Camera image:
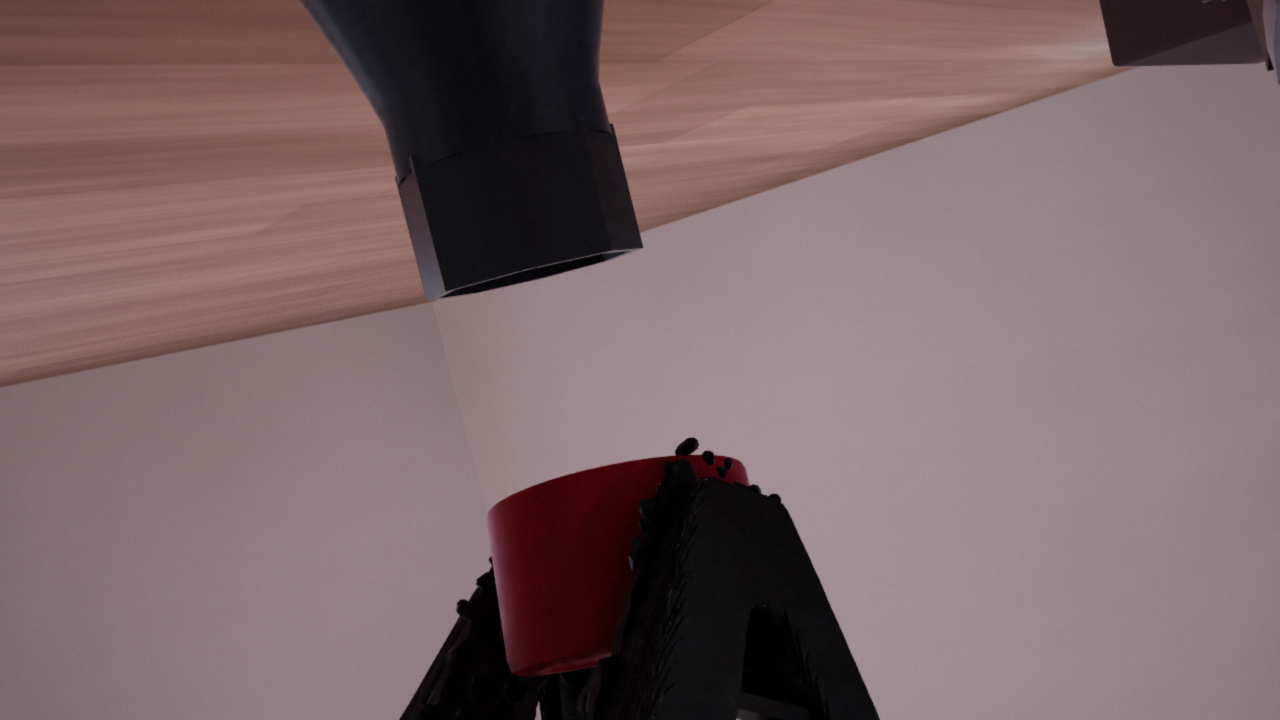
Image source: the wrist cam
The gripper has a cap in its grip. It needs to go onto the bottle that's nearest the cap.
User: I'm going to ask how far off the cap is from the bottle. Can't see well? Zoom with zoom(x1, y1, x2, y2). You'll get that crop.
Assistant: zoom(310, 190, 820, 700)
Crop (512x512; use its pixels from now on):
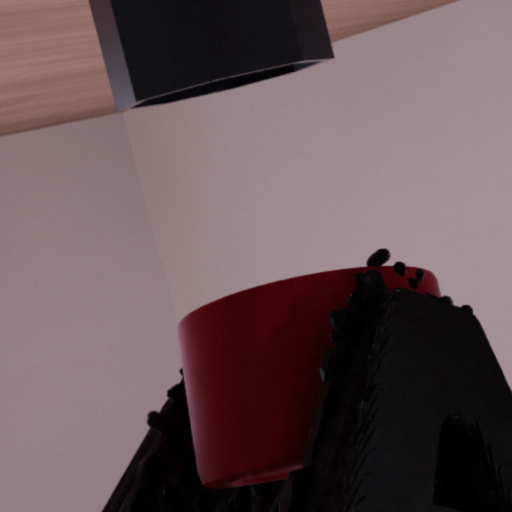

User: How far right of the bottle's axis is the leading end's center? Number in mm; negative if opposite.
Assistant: 3

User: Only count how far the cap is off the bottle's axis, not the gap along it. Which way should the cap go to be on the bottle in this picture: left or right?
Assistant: left

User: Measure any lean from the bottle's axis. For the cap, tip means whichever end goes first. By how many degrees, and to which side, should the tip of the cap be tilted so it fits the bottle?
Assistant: 3° to the left

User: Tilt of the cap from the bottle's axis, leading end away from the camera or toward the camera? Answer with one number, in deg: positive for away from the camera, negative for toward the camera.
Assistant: 21

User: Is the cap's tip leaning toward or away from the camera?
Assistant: It's leaning away from the camera.

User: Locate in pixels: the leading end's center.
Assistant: (307, 303)

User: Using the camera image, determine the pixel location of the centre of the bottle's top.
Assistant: (225, 85)

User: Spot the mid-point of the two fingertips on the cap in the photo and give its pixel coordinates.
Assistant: (325, 329)

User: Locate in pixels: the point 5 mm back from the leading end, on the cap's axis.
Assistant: (315, 343)

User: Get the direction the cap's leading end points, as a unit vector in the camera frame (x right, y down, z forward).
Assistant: [-0.19, -0.93, 0.32]

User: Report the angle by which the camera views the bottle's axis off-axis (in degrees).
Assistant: 87°

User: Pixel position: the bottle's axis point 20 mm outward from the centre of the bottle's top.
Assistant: (266, 246)

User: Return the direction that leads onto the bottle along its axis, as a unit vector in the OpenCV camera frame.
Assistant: [-0.24, -0.97, -0.05]

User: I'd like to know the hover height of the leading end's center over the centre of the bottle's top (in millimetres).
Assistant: 28 mm

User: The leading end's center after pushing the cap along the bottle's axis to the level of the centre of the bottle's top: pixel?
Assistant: (251, 79)

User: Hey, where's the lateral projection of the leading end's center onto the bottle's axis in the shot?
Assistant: (282, 310)

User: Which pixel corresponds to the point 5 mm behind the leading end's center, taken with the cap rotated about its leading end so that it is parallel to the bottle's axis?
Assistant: (317, 343)
